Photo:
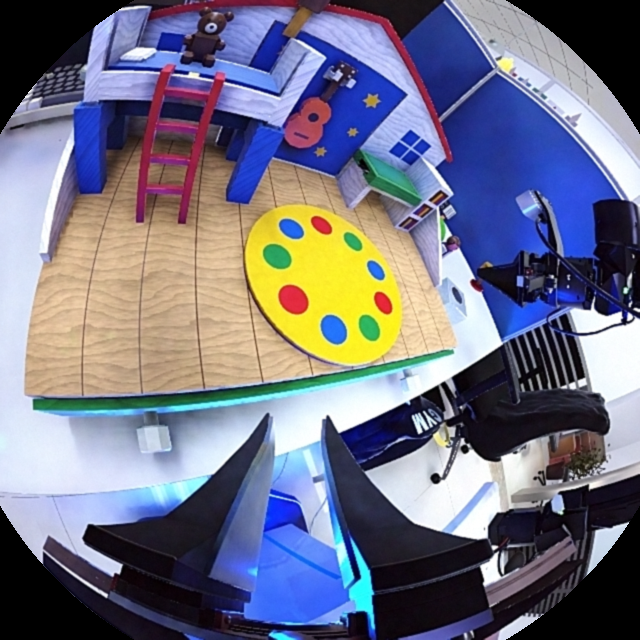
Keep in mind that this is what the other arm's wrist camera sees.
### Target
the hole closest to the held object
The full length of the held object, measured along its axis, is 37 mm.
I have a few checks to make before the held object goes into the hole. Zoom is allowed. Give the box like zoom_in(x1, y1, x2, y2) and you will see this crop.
zoom_in(400, 260, 500, 360)
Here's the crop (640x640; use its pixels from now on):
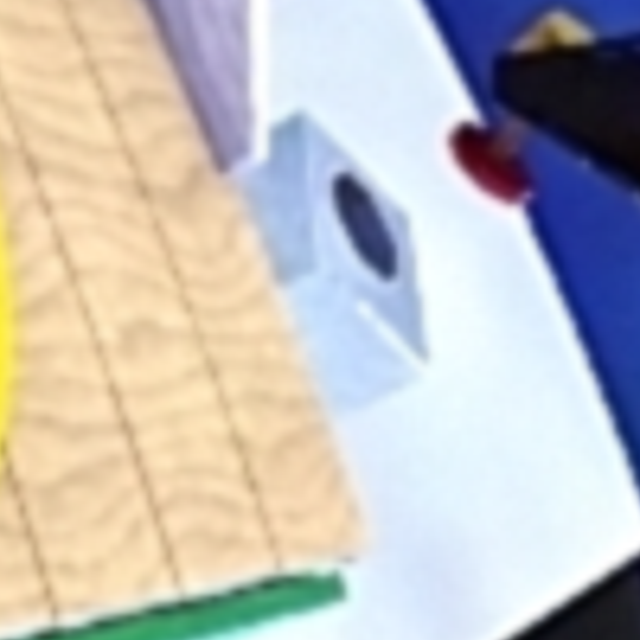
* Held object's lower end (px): (485, 169)
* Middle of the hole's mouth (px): (366, 226)
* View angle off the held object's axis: 68 deg
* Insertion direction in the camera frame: [-0.51, 0.39, 0.76]
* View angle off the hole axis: 69 deg
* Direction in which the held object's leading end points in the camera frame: [-0.25, 0.63, 0.74]
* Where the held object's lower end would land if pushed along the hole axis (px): (365, 236)
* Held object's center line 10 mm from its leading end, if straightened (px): (522, 147)
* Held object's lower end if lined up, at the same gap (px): (485, 158)
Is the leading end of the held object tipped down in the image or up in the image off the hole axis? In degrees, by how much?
Down, 19 deg
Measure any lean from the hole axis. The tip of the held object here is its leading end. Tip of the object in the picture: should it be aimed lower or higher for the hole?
higher
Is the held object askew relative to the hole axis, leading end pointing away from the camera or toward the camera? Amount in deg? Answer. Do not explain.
Away, 8 deg
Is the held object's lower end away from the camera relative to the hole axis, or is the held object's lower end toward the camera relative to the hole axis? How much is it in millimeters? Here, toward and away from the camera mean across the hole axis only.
Can't tell exactly from this view: somewhere between 14 mm toward and 4 mm away. I'd look again from closer, or from another side.
